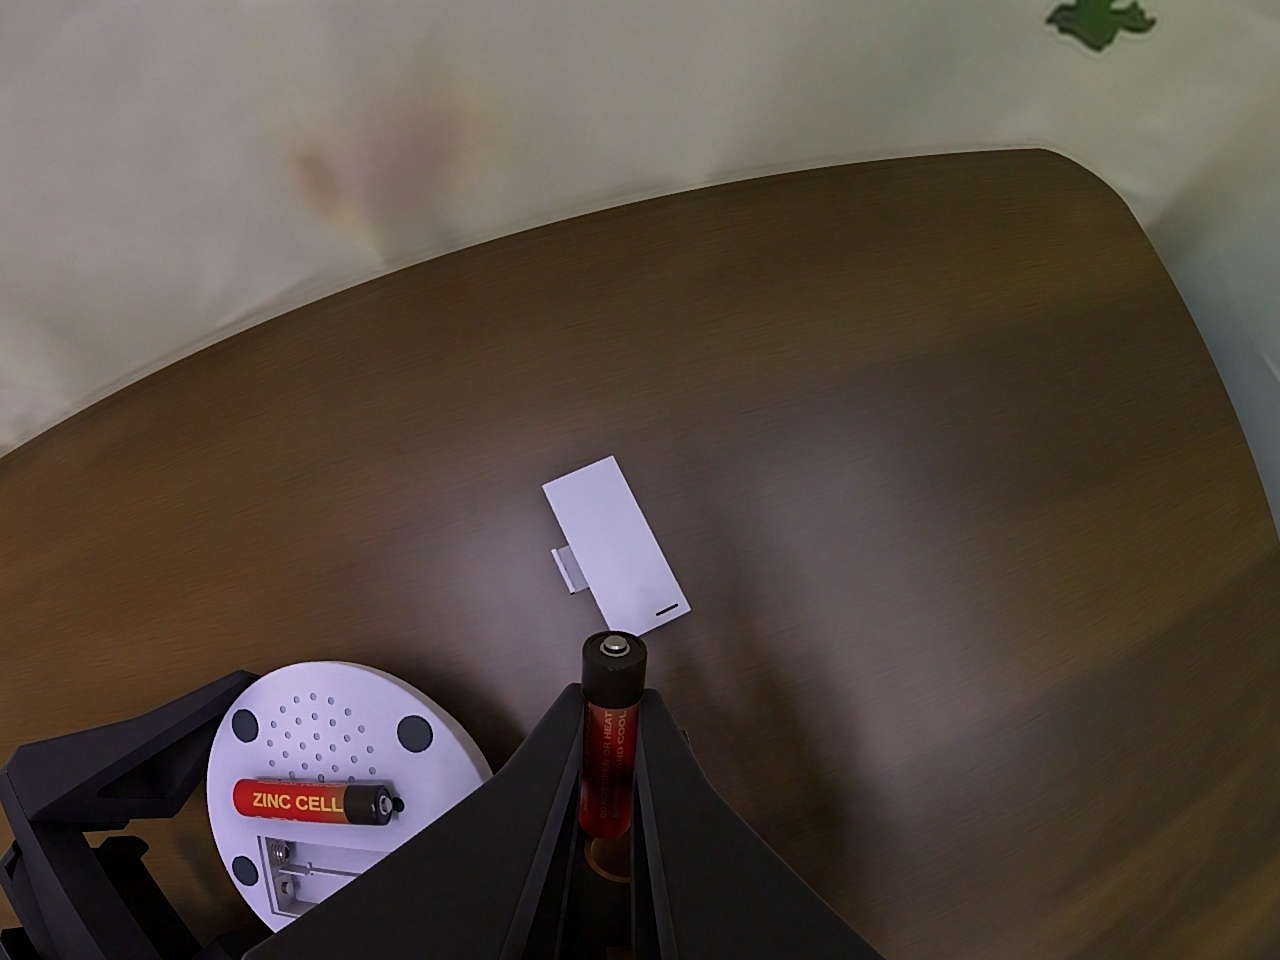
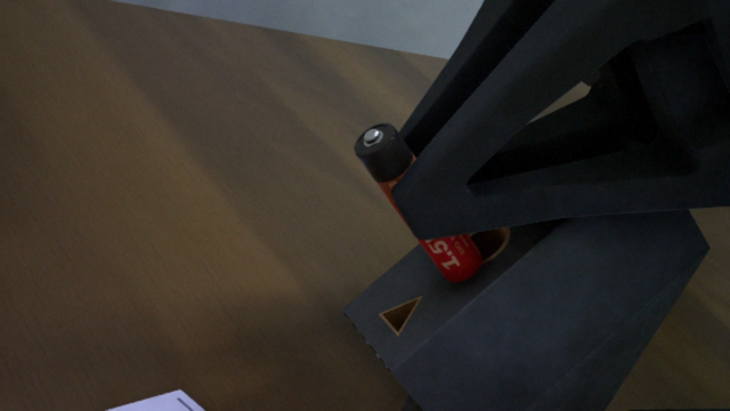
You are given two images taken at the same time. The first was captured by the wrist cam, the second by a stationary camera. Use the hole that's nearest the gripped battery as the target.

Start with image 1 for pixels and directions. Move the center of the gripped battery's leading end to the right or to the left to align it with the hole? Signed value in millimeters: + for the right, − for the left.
5
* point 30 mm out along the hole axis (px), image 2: (418, 153)
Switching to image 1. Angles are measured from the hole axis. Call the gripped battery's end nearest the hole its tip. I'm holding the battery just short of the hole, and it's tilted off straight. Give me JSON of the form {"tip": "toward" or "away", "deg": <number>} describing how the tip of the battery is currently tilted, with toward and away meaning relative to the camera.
{"tip": "away", "deg": 2}
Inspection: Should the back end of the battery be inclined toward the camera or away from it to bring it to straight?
The back end should be inclined 2° away from the camera.
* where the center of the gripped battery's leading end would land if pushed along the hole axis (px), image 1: (604, 822)
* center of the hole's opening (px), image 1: (622, 852)
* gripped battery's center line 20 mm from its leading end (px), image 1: (608, 751)
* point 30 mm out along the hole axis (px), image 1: (651, 743)
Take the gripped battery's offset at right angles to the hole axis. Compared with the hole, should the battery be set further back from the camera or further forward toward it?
Further forward
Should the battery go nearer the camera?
Yes
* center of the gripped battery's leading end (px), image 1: (605, 820)
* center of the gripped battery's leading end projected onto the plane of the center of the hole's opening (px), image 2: (464, 268)
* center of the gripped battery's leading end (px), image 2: (463, 266)
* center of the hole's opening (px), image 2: (483, 244)
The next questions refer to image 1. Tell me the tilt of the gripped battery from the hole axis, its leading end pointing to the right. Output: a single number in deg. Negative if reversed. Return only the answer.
6
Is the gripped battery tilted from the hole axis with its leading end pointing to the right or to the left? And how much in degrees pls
6 deg right
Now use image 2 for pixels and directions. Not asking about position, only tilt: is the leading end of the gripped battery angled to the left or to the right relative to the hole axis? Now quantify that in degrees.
1 deg left
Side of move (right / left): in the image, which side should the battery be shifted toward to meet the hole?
Right
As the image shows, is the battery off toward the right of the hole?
No
